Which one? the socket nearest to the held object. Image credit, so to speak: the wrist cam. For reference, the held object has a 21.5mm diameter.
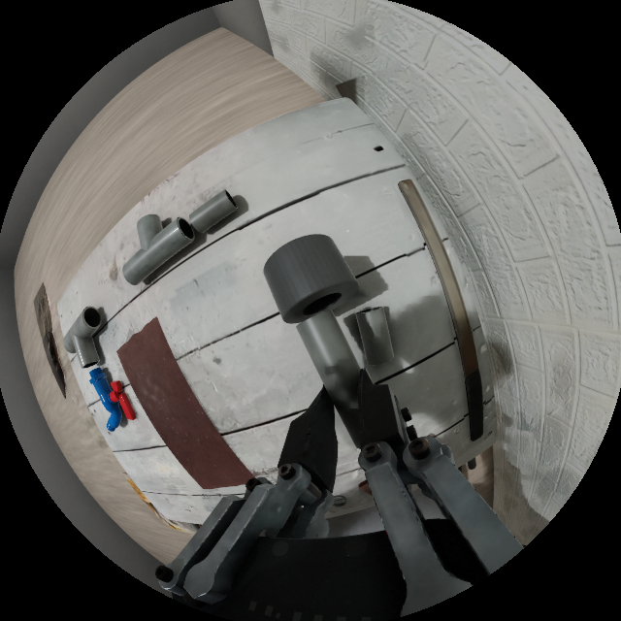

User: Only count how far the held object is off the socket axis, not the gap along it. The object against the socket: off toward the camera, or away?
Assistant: away
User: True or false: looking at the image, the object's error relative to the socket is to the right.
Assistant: False
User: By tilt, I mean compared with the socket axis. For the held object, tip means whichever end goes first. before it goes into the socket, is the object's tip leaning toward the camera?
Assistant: yes
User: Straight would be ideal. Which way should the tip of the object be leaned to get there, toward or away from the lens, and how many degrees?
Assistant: Away from the lens, 7.0°
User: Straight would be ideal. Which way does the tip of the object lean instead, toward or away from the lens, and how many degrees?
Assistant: Toward the lens, 7.0°
